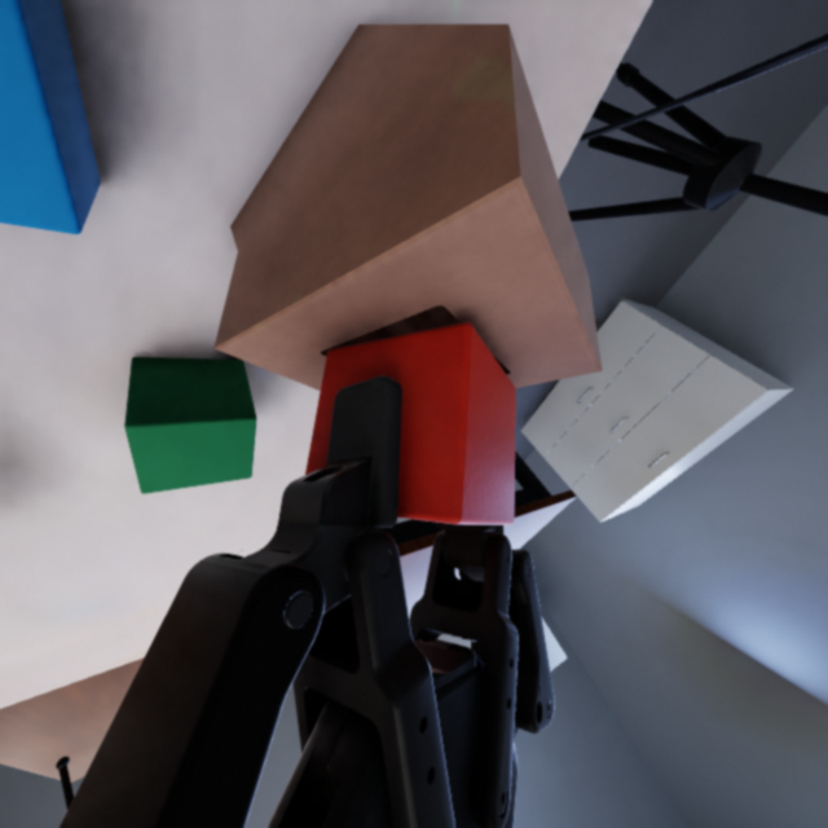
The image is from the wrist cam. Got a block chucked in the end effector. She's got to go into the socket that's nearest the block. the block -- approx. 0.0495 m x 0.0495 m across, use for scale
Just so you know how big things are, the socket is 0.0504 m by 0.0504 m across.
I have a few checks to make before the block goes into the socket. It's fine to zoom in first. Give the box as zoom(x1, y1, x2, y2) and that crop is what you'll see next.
zoom(240, 200, 630, 590)
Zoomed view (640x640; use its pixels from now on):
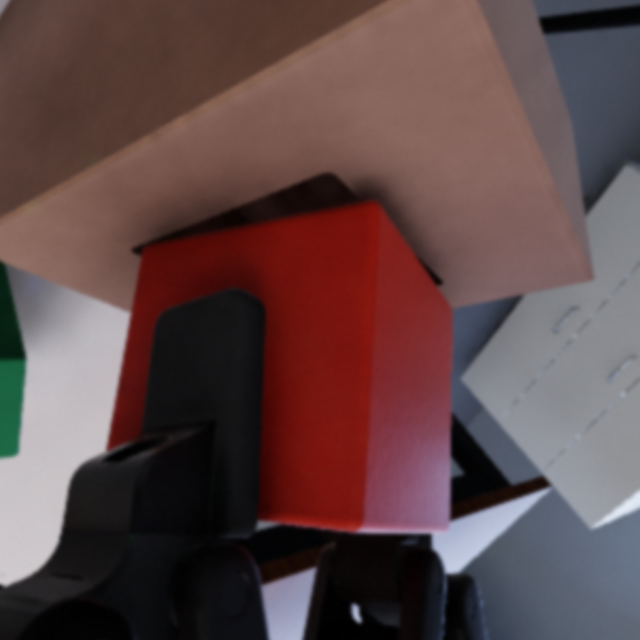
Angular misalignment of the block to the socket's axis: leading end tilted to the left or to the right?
right
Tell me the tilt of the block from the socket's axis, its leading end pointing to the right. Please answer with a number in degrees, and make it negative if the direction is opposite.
3
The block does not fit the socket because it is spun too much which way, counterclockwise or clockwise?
clockwise
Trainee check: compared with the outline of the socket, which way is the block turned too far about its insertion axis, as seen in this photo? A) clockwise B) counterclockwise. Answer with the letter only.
A
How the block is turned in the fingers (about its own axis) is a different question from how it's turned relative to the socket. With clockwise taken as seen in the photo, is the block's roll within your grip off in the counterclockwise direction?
No
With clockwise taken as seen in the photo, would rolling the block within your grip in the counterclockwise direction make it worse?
No
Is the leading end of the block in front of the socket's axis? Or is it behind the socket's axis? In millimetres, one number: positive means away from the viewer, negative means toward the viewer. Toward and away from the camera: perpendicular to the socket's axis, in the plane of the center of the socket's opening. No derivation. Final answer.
-3.7
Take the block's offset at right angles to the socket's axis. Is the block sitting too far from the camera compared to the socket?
No
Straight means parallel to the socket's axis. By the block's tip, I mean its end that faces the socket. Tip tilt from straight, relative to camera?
2° toward the camera.
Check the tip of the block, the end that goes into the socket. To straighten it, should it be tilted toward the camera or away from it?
Away from it
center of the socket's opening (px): (292, 267)
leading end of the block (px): (308, 276)
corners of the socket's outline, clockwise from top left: (127, 250), (330, 170), (445, 284), (271, 323)
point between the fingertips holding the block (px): (302, 333)
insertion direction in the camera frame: [0.04, -0.95, 0.30]
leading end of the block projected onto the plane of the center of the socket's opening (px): (308, 260)
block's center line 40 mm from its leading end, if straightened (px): (302, 468)
